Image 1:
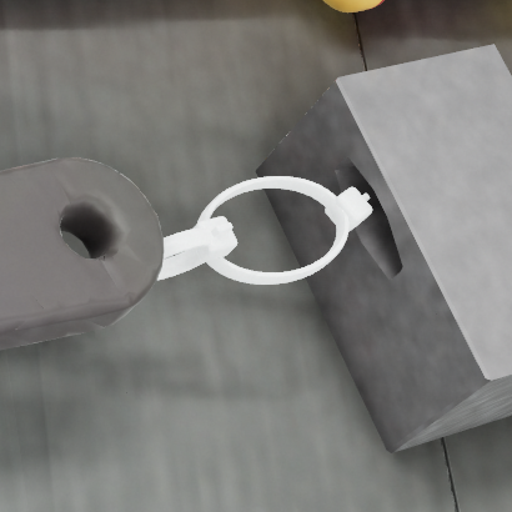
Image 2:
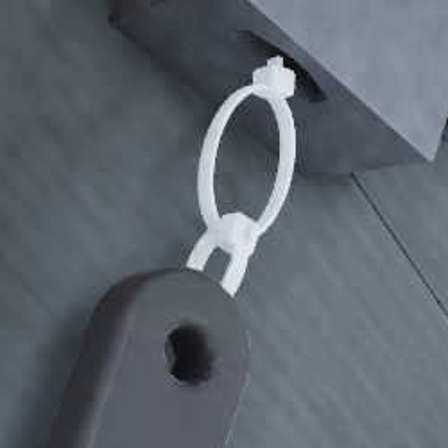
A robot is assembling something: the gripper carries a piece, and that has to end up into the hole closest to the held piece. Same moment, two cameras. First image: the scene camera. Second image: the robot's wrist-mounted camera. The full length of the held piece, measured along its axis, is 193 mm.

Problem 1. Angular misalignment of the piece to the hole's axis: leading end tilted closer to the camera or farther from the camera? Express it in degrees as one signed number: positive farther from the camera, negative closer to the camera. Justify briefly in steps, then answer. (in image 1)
Leading end at [368, 206]
50 mm back along its center line: [62, 279]
If it were straight, that would be at [56, 283]
The difference has a component of 7.2 px closer to the camera
At about 3.57 px/mm, that's 7.2 / 3.57 = 2.0 mm
Its tail end leans asin(2.0 / 50) = 2° that way, so its leading end points farther from the camera
=> +2
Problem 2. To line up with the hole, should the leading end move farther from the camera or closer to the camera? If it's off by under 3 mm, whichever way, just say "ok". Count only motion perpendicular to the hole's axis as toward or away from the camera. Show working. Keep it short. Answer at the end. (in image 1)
Image 1: leading end at [368, 206], hole at [368, 217]
Image 2: leading end at [280, 62], hole at [279, 68]
Let g be the gap along the axis, d the offset away from image 1's camera, and s the offset downward in image 1
s ≈ -1.6 mm
In image 1 it looks -0.5 mm out along the axis: 0.81 g + 0.59 d = -0.5
In image 2 it looks -0.1 mm across the axis (right is positive): -0.82 d + 0.57 s = -0.1
Solving: g = 0.1 mm, d = -1.0 mm
=> ok
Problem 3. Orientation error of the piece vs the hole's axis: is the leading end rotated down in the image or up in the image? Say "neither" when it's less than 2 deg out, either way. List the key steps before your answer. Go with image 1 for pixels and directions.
Leading end at [368, 206]
50 mm back along its center line: [62, 279]
If it were straight, that would be at [56, 283]
The difference has a component of 3.0 px up in the image
At about 7.85 px/mm, that's 3.0 / 7.85 = 0.4 mm
Its tail end leans asin(0.4 / 50) = 0° that way
=> neither
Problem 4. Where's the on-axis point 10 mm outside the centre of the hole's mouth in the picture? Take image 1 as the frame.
[309, 232]
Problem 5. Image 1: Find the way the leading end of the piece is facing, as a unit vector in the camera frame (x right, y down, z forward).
[0.88, -0.19, 0.44]
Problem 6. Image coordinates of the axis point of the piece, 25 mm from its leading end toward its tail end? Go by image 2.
[229, 215]
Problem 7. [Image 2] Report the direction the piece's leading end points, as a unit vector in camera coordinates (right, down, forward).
[0.31, -0.90, 0.30]
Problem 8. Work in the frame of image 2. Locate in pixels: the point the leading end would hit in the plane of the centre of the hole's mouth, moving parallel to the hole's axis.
[281, 62]
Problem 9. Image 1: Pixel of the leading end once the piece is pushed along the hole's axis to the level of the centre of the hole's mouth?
[369, 206]
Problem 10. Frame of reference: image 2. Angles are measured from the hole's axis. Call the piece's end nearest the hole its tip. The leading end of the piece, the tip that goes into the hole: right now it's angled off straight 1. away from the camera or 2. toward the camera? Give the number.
1
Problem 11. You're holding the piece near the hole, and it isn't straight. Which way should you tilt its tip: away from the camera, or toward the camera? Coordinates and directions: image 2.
toward
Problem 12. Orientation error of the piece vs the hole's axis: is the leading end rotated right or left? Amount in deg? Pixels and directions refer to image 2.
2 deg left
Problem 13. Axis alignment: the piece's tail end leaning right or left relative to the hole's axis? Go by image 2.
right
